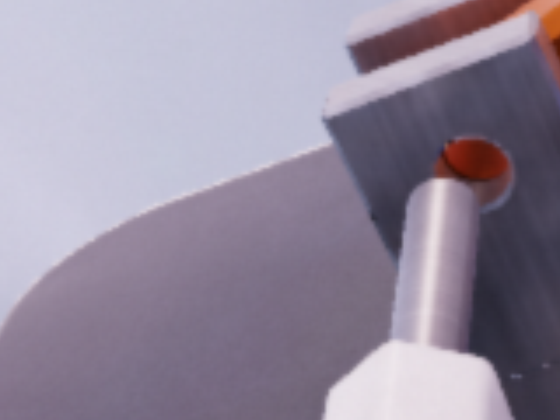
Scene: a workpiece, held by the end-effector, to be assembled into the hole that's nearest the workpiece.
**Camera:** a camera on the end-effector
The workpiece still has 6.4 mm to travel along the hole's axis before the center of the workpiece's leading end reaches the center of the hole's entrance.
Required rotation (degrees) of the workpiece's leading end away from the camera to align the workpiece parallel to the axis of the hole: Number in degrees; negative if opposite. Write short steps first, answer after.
Leading end at [444, 202]
20 mm back along its center line: [429, 345]
If it were straight, that would be at [420, 316]
The difference has a component of 27.8 px away from the camera
At about 11.48 px/mm, that's 27.8 / 11.48 = 2.4 mm
Its tail end leans asin(2.4 / 20) = 7° that way, so its leading end points toward the camera
Answer: 7
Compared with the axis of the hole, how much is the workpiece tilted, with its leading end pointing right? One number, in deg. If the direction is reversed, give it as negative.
-3
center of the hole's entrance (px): [472, 174]
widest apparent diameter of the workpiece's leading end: 72 px
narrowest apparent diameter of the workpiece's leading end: 60 px
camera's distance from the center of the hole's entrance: 22.6 cm
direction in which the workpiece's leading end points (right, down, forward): [-0.01, -0.50, 0.87]
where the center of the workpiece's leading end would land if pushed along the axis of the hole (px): [451, 169]
